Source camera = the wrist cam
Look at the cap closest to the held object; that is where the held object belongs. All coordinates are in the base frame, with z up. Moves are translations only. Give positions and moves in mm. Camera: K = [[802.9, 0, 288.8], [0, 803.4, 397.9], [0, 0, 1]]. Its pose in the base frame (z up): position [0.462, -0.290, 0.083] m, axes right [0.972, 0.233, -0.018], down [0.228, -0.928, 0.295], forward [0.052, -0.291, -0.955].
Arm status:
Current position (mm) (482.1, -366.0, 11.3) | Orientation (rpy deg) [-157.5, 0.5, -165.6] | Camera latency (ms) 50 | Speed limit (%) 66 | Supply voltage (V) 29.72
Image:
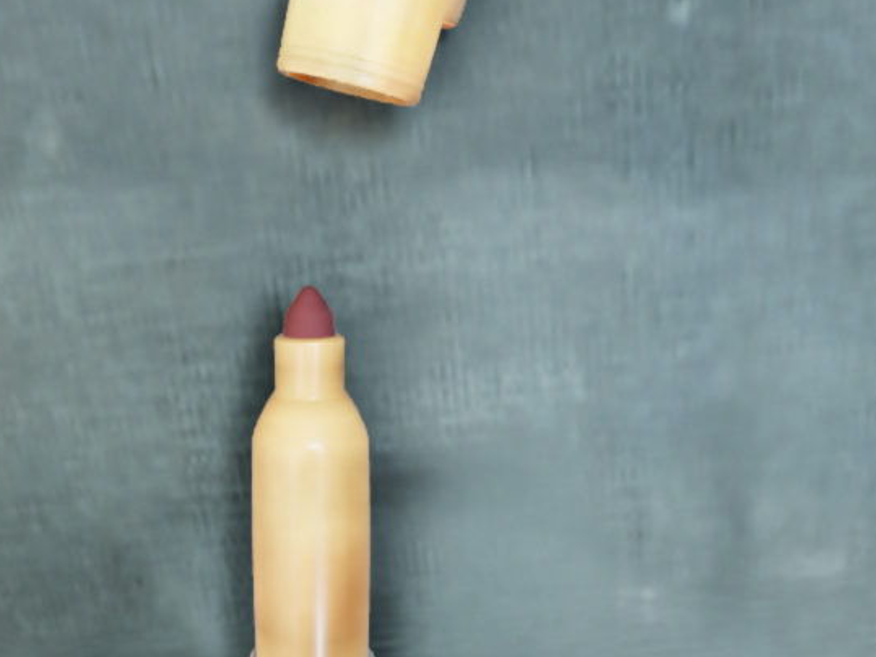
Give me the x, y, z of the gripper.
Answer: (482.1, -366.0, 11.3)

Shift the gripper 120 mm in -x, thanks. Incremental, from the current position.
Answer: (-120.0, 0.0, 0.0)
